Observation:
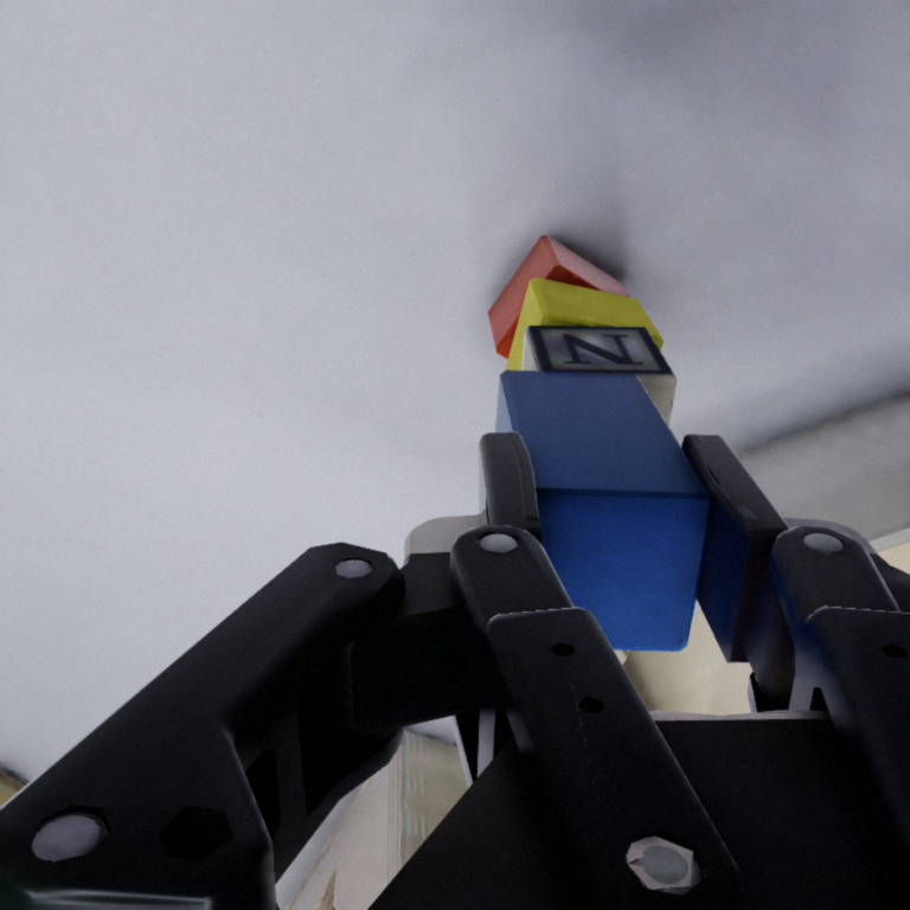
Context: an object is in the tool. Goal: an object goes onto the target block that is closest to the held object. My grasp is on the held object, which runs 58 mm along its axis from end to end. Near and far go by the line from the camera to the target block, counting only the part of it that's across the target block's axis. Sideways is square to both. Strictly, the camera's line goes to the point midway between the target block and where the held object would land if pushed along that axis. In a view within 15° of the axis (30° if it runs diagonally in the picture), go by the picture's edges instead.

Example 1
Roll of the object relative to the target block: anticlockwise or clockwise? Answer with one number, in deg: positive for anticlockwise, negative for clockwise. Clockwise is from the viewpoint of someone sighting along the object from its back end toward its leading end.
-1

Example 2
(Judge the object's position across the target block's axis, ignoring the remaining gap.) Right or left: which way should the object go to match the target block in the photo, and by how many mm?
Right, 8 mm

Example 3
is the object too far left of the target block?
yes

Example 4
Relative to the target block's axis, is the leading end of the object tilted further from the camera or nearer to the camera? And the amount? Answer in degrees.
5 degrees further

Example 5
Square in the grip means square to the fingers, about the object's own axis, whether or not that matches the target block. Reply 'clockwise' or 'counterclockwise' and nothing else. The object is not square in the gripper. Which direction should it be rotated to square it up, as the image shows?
counterclockwise

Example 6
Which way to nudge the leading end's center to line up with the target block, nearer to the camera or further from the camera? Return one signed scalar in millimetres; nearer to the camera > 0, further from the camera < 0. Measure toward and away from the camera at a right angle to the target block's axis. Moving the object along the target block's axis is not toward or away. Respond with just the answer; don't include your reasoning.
-6

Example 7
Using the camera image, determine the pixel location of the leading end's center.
(562, 436)

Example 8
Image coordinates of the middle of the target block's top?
(601, 436)

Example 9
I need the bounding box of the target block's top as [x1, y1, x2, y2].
[528, 372, 679, 496]

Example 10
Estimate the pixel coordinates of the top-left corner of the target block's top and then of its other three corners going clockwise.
(540, 372), (679, 375), (659, 496), (528, 494)

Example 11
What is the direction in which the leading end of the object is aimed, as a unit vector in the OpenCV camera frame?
[-0.03, -0.40, 0.92]

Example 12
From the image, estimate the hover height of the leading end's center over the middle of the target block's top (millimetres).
4

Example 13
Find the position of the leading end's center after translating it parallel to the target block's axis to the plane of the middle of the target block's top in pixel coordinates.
(560, 427)

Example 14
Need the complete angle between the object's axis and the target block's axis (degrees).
5
